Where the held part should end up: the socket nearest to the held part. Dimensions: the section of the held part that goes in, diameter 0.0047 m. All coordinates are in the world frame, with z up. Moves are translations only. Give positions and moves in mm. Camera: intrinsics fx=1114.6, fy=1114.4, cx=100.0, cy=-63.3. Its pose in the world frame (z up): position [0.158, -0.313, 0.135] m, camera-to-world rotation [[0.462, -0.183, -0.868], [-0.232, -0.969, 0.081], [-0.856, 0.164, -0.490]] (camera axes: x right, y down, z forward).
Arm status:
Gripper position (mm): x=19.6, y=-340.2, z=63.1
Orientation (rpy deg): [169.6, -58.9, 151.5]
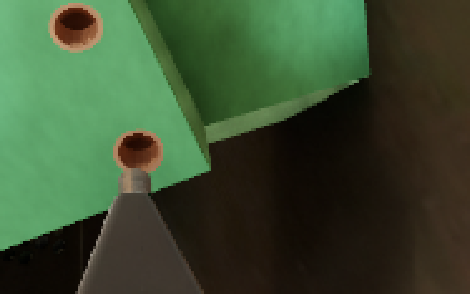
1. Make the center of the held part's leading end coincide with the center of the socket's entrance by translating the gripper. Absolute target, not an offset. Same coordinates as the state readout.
x=10.9, y=-337.9, z=56.7
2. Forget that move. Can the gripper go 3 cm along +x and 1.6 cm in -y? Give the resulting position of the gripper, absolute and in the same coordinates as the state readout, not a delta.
x=49.6, y=-356.2, z=63.1
